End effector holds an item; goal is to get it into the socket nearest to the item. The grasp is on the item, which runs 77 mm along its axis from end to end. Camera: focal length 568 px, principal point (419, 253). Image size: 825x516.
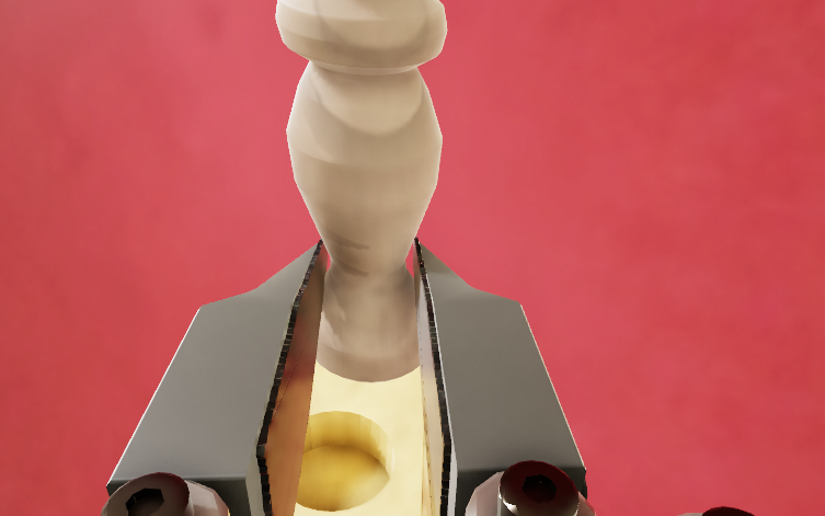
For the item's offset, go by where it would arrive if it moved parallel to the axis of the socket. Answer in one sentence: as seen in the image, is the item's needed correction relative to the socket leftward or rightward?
Its needed correction is leftward.
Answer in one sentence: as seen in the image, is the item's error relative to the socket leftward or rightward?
Its error is rightward.
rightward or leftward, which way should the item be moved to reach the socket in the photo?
leftward
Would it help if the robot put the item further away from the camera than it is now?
No
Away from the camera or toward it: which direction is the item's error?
Away from the camera.
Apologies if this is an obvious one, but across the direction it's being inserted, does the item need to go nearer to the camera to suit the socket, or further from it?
nearer
